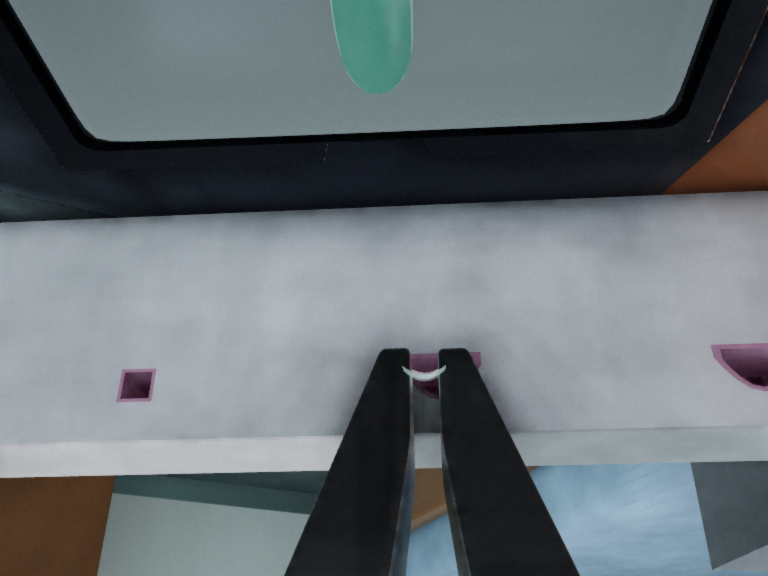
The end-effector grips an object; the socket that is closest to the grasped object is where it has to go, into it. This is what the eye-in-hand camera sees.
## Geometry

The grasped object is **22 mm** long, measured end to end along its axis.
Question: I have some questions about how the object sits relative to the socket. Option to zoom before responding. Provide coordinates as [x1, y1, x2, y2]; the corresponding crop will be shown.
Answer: [350, 230, 550, 430]
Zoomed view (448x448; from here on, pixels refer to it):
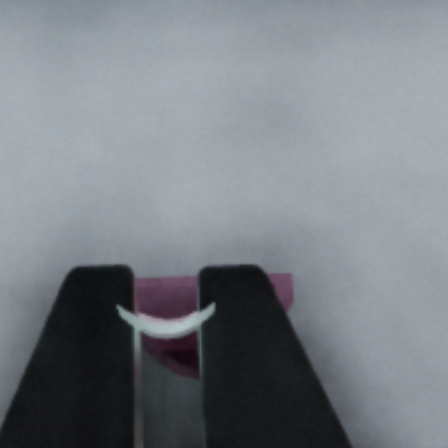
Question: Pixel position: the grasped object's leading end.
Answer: (169, 320)
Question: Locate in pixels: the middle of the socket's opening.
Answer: (203, 327)
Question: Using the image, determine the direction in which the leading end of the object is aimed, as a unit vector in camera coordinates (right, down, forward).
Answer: [0.06, 0.10, 0.99]
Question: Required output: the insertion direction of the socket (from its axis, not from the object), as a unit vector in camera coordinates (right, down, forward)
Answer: [0.07, 0.51, 0.86]
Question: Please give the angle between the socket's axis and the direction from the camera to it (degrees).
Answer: 24°
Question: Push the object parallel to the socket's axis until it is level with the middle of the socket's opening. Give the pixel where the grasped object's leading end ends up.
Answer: (169, 327)
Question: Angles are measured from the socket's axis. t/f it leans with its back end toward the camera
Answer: true
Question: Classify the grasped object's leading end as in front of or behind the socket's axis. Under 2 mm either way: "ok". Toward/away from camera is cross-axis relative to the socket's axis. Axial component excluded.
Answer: ok
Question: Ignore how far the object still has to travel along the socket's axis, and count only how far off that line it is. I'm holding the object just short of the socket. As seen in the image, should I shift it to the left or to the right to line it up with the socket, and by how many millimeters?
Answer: To the right, 2.3 mm
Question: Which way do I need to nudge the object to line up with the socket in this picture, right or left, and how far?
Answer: Right, 2.3 mm
